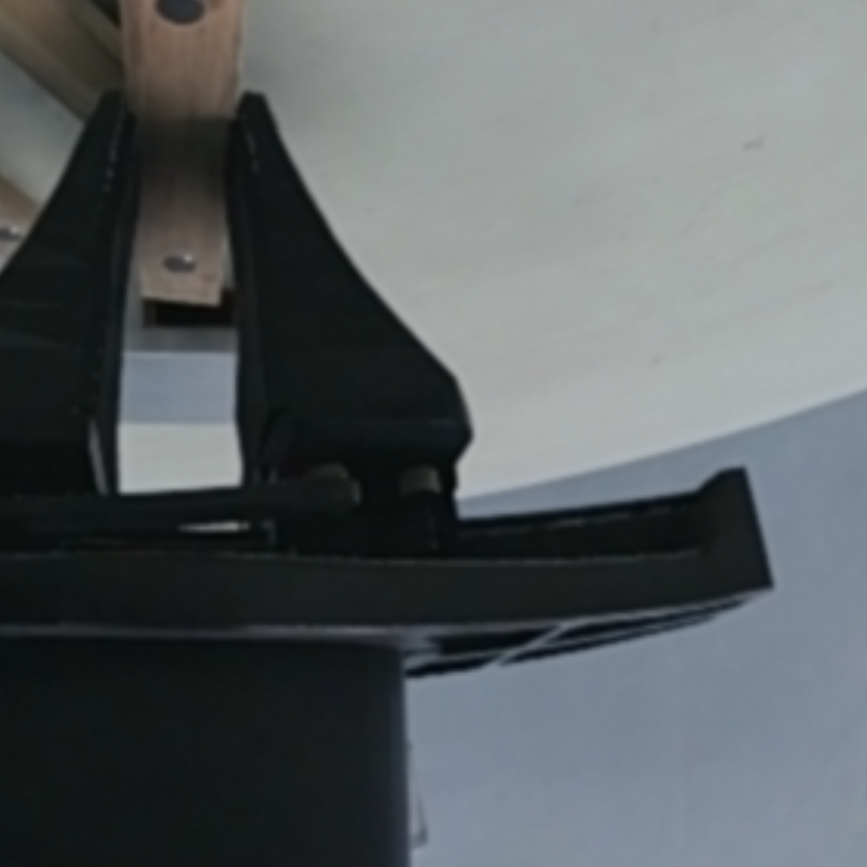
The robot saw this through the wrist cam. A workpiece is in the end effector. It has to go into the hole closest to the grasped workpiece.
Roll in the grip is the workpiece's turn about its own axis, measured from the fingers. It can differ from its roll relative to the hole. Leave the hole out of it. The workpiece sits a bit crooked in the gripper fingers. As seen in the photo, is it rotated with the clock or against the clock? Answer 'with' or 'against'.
with

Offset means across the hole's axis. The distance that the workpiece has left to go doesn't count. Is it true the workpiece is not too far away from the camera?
No

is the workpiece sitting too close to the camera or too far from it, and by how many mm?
too far from the camera, 2 mm

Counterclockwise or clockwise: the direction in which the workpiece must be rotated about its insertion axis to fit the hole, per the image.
counterclockwise

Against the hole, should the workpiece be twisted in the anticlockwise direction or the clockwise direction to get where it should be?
anticlockwise

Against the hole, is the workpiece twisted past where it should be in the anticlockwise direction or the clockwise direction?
clockwise

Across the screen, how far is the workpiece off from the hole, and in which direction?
3 mm to the left
